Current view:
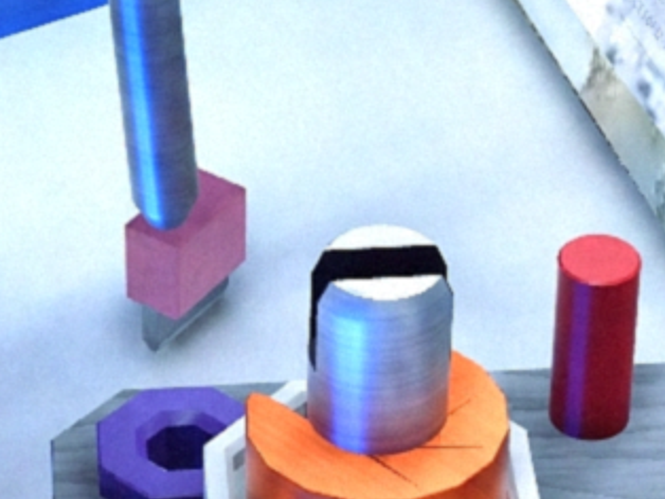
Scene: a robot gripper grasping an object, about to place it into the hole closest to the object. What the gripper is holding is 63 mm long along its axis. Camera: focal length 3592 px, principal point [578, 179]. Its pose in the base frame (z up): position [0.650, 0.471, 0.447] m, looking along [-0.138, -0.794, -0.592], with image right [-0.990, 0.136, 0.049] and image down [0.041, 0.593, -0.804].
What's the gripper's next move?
Tilt the object's tail end 4 deg right, pivoting on its leading end. Move the object 0.9 mm right and 2.4 mm closer to the camera. Then slide it straight in.
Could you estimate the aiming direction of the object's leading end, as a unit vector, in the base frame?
[-0.07, -0.02, -1.00]
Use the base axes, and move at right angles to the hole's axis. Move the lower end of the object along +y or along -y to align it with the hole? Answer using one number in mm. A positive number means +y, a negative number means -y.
+2.4
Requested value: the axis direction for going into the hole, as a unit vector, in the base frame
[0.00, 0.00, -1.00]
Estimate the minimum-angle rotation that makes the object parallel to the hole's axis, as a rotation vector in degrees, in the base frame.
[1, -4, 0]
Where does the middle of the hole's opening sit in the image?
[181, 439]
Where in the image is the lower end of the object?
[168, 219]
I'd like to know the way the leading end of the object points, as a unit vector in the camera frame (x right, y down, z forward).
[0.02, 0.79, 0.61]
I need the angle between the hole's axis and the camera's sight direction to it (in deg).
49 deg
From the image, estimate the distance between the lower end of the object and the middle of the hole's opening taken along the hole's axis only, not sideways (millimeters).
27.9 mm
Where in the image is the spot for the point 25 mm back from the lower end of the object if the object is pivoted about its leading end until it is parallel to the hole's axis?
[163, 18]
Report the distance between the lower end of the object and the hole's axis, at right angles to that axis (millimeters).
2.6 mm
